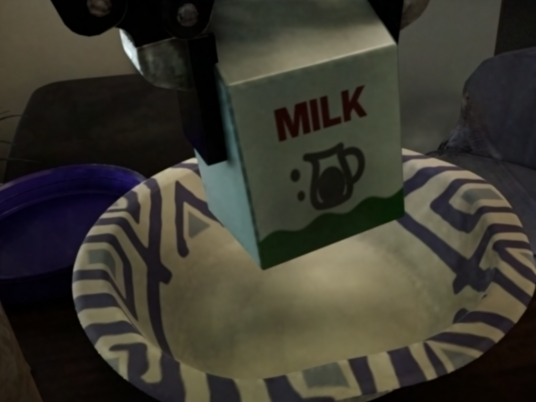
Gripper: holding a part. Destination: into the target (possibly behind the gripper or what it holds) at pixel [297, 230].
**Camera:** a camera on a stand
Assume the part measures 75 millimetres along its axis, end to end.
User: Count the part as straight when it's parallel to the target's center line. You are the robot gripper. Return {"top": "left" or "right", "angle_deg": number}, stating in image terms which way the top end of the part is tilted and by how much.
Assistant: {"top": "left", "angle_deg": 5}
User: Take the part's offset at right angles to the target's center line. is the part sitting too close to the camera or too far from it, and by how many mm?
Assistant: too far from the camera, 2 mm
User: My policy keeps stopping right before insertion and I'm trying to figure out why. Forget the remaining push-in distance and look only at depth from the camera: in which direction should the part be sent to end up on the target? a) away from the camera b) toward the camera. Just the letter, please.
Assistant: b
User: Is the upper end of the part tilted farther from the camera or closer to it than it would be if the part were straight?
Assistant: farther
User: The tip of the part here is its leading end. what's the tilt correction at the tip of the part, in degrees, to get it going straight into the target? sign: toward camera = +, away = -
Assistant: -4°
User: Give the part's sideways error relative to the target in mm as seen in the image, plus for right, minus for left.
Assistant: +1 mm
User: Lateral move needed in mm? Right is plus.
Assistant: -1 mm
